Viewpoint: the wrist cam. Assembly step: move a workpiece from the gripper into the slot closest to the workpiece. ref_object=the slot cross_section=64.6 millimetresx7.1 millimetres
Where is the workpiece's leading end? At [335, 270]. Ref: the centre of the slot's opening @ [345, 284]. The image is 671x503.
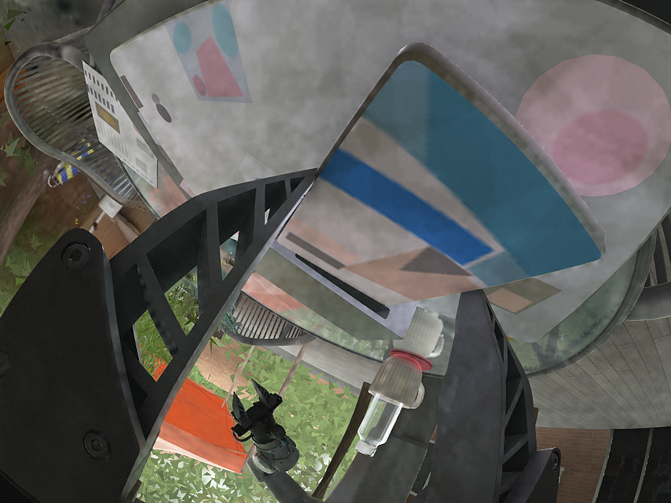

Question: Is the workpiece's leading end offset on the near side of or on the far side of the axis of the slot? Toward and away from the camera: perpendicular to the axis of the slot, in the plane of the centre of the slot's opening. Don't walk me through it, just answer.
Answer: near side

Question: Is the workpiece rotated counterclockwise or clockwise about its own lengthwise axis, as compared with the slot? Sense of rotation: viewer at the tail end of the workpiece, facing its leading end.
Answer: counterclockwise

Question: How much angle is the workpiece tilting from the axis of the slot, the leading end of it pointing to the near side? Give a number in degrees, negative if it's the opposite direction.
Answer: -5

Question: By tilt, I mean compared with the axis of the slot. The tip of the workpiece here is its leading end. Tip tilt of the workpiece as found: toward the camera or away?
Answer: As found, the tip is tilted 5° away from the camera.
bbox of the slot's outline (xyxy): [294, 245, 390, 320]
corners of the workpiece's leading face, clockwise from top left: [281, 230], [389, 294], [384, 306], [274, 241]
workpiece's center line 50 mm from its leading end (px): [390, 241]
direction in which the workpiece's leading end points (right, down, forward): [-0.36, 0.24, 0.90]
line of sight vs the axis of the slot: 29°
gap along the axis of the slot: 18.9 mm
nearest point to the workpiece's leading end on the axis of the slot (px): [363, 278]
